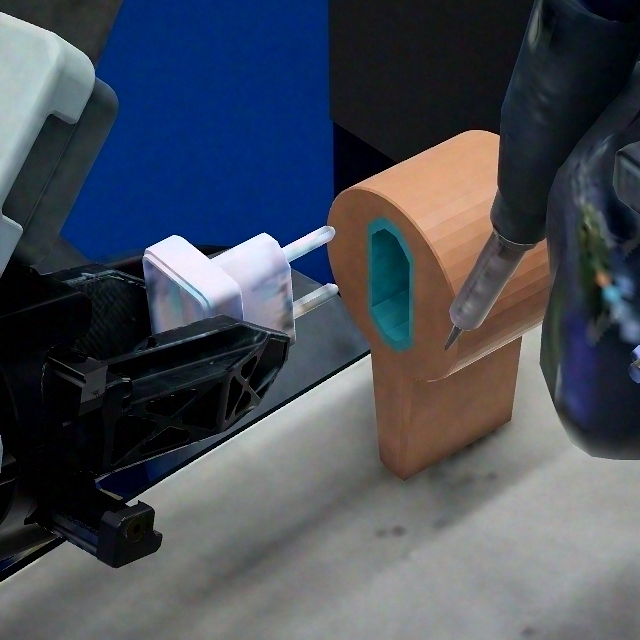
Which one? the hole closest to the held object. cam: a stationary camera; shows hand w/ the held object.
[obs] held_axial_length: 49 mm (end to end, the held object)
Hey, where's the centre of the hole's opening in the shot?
[390, 285]
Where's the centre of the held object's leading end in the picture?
[334, 259]
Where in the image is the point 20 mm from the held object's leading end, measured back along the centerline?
[272, 292]
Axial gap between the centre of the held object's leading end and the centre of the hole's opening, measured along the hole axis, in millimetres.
24.2 mm
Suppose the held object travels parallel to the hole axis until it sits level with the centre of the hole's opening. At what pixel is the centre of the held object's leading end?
[407, 222]
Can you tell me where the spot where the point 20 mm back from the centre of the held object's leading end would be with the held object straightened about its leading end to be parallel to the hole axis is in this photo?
[271, 290]
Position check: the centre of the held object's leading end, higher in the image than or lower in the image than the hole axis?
Higher
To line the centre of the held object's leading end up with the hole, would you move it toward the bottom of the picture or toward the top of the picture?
Down
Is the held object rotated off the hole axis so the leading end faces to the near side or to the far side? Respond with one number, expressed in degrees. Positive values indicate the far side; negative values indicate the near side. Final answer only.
-1
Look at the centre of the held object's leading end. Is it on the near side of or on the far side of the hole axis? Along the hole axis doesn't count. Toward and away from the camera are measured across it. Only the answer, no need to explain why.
Near side
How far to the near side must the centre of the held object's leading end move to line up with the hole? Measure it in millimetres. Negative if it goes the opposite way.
-23.4
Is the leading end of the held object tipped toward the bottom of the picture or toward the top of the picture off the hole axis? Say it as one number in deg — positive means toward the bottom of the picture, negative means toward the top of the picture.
-1
